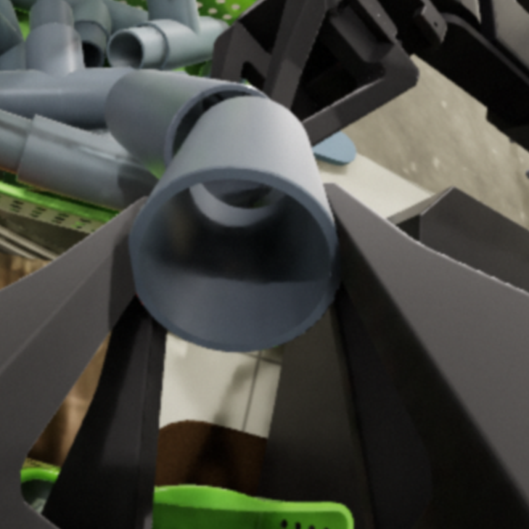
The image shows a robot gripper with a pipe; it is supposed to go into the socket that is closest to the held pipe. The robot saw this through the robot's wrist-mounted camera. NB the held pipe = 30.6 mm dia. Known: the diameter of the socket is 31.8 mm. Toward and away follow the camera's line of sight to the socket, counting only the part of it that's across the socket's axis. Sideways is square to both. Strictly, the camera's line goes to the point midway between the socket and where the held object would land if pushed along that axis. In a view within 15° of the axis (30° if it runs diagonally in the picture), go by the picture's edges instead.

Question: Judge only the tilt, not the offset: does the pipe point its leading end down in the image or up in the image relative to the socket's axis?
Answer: Up
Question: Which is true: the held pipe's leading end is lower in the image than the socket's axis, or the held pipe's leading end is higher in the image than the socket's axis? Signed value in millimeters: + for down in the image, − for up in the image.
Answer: -0.3
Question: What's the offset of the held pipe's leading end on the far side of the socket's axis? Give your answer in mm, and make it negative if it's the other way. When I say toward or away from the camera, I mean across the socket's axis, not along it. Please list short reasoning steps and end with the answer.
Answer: Leading end at [248, 157], socket at [229, 150]
Gap along the axis ≈ 18.1 mm
Pushed straight in, it lands at [219, 144]
Its miss has a component of 11.3 px closer to the camera
Scale that way ≈ 3.26 px/mm
Offset = 11.3 / 3.26 = 3.5 mm
=> -3.5
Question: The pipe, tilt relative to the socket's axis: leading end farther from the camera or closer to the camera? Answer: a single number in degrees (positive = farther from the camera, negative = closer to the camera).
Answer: 24
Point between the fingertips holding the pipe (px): [241, 219]
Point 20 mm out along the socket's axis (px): [262, 165]
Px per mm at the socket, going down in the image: 3.6
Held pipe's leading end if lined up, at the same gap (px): [259, 163]
